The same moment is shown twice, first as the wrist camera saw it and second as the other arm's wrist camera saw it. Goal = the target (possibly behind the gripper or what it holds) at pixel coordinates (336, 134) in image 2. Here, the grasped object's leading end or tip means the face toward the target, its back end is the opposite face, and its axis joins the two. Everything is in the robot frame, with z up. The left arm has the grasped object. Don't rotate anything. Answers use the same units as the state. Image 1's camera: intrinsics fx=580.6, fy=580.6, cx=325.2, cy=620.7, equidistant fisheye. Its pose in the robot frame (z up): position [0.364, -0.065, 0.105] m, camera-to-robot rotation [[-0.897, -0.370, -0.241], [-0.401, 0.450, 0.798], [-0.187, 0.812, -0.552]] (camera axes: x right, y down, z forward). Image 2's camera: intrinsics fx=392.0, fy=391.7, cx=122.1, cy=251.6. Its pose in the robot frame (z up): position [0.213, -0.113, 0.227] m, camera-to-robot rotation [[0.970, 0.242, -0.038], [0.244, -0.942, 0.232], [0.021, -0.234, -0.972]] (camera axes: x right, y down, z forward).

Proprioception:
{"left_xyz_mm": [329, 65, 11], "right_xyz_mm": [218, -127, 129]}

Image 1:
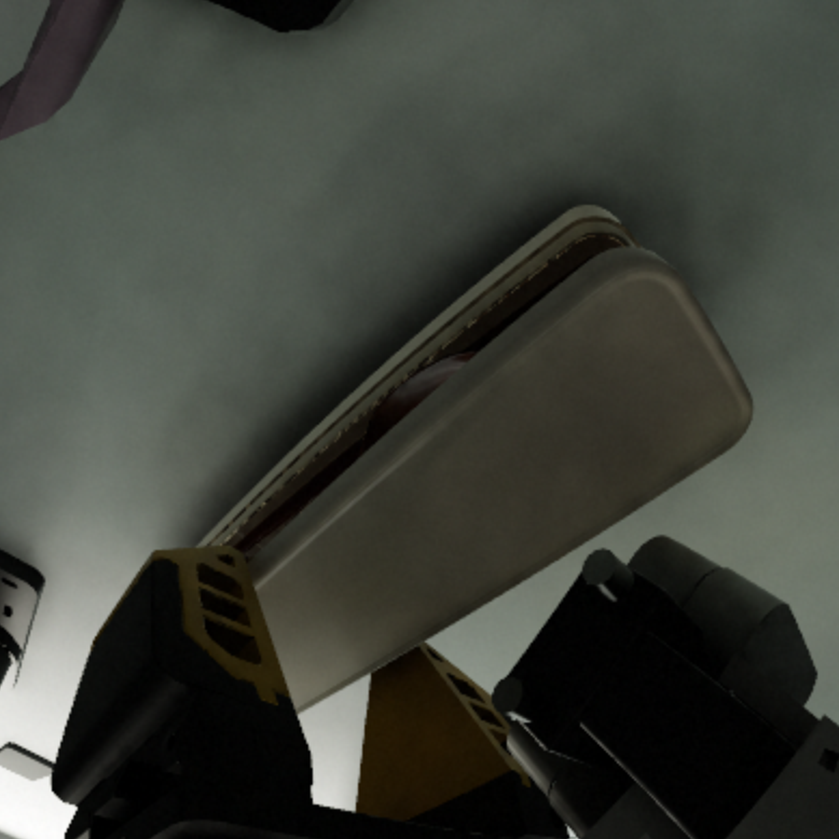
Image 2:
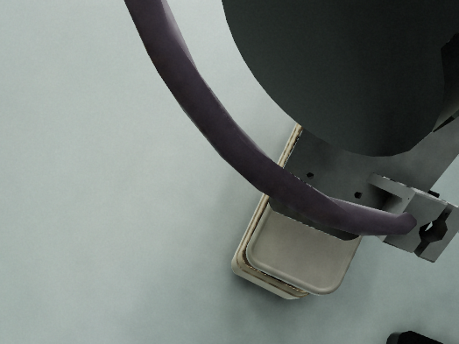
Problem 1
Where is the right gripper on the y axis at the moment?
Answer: -127
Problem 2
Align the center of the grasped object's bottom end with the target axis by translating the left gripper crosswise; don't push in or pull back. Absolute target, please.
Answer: [328, 67, 11]
